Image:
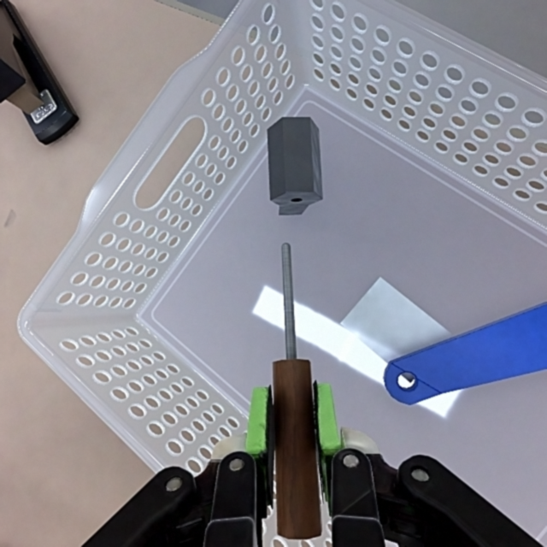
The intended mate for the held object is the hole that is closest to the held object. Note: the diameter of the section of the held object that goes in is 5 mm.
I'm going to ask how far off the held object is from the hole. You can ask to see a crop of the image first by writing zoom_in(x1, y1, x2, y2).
zoom_in(220, 170, 350, 300)
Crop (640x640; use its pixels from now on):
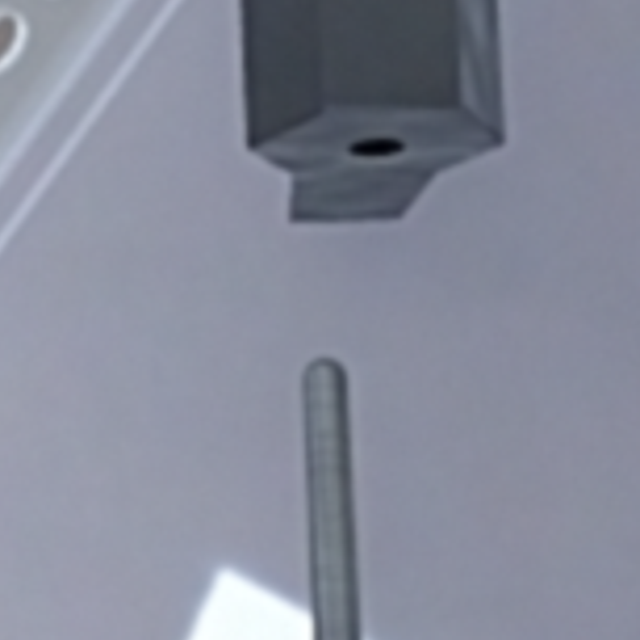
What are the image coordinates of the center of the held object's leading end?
(323, 359)
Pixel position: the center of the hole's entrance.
(376, 148)
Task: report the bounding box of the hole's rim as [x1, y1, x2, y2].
[348, 139, 404, 156]
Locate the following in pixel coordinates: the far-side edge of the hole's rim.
(376, 156)
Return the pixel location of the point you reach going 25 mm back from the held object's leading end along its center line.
(334, 576)
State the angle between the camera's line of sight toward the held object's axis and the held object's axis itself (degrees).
63 degrees
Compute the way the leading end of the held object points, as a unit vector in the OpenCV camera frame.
[-0.03, -0.92, 0.38]
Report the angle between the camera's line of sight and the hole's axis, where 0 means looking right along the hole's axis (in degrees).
73 degrees
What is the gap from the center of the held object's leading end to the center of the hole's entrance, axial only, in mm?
23 mm
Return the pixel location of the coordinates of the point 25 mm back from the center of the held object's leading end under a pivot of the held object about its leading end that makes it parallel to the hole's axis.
(334, 590)
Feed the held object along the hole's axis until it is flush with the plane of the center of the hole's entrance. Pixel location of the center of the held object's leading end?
(314, 156)
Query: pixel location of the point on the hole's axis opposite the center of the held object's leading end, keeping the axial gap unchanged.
(386, 353)
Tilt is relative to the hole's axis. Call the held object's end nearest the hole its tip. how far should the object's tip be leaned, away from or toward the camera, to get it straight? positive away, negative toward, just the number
-17°
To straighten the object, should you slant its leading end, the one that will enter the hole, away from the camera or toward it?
toward
